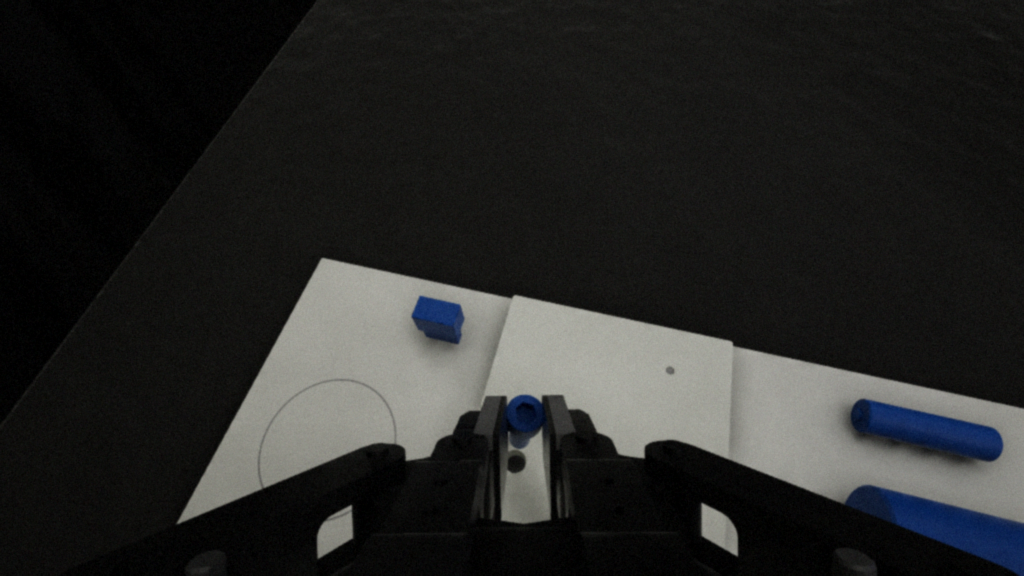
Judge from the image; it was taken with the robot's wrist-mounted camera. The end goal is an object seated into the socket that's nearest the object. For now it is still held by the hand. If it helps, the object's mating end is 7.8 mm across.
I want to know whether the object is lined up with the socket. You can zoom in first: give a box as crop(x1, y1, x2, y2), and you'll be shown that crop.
crop(480, 380, 580, 480)
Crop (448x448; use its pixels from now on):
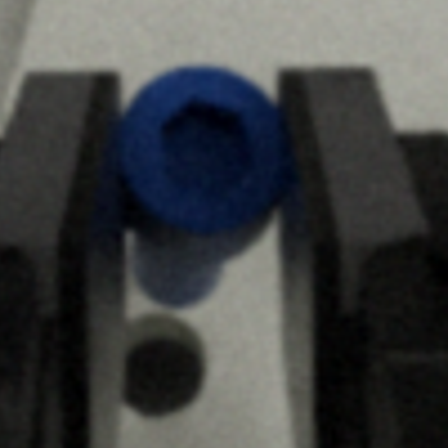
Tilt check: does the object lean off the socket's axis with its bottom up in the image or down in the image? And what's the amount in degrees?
Down, 5 degrees
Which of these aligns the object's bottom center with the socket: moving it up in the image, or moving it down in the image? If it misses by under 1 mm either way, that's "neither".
Down
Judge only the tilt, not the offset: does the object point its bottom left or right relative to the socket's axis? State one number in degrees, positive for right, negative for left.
-6
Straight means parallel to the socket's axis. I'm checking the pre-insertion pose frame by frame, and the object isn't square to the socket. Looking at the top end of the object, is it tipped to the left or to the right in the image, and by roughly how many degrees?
To the right, about 6°
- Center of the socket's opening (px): [156, 363]
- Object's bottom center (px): [176, 261]
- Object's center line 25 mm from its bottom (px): [202, 154]
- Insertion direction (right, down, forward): [0.04, 0.49, 0.87]
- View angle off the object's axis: 17 degrees
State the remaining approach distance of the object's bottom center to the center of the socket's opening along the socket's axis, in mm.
Hard to tell from nearly end-on: probably 17 to 38 mm. A look from the side would settle it.
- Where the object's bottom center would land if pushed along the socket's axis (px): [184, 322]
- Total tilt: 8 degrees
